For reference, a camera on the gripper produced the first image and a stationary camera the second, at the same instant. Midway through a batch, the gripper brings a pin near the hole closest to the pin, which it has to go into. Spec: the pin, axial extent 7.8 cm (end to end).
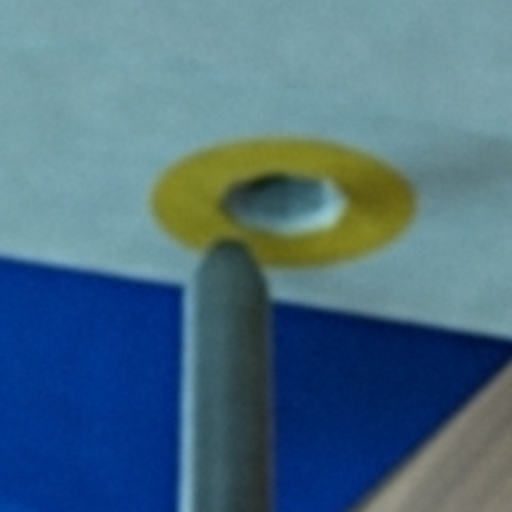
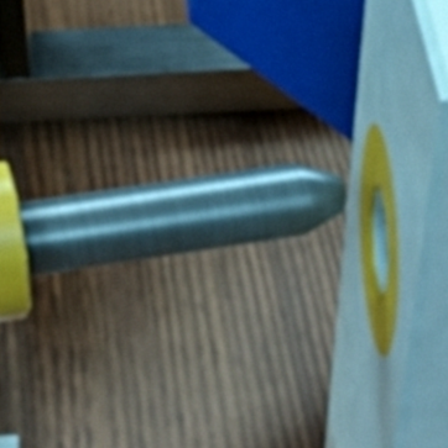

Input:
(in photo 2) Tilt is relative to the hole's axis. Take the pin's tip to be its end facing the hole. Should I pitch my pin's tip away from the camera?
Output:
No.

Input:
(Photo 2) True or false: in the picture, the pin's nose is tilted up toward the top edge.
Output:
True

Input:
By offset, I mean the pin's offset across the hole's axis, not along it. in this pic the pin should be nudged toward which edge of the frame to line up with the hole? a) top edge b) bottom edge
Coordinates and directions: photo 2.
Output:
b

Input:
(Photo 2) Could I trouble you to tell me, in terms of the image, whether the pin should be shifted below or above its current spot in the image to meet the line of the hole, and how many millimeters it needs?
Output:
Below, 5.4 mm

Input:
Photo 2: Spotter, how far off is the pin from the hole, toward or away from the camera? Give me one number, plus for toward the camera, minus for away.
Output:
+0.8 mm

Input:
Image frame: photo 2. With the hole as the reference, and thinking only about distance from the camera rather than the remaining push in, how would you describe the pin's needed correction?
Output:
Further from the camera

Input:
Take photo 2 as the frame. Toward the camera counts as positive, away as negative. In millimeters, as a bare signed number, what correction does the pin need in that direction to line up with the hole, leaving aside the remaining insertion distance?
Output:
-0.8
